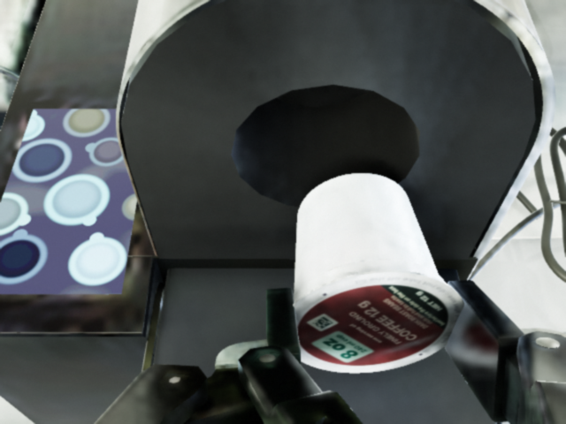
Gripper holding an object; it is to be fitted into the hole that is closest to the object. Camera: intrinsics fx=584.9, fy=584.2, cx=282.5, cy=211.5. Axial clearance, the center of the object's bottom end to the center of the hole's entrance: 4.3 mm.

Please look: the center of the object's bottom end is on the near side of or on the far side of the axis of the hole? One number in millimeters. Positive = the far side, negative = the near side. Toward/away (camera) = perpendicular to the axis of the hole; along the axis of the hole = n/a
24.1

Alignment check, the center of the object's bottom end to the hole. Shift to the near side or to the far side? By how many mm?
Near side, 24.1 mm

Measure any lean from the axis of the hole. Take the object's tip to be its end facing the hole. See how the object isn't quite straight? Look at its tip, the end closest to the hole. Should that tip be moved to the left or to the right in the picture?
Right

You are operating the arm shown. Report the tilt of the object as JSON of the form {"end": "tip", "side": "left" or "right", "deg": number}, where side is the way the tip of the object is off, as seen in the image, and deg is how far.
{"end": "tip", "side": "left", "deg": 3}

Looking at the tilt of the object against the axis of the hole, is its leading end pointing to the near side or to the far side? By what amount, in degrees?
Far side, 8°

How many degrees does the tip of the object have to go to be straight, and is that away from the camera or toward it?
8°, toward the camera

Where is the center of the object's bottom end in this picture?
[352, 209]

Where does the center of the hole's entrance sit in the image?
[325, 154]

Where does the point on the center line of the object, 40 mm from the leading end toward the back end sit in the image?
[369, 313]

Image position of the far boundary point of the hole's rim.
[330, 207]

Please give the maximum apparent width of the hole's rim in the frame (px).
188 px

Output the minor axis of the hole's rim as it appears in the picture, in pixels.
122 px

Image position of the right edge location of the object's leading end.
[407, 203]

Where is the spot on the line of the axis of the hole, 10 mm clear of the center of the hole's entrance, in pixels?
[327, 180]

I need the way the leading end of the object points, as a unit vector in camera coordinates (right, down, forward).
[-0.04, -0.73, 0.68]

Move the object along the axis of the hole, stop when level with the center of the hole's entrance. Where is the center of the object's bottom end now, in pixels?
[351, 198]

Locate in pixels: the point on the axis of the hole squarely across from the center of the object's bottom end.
[326, 165]

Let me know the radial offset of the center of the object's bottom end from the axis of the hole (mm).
25.1 mm
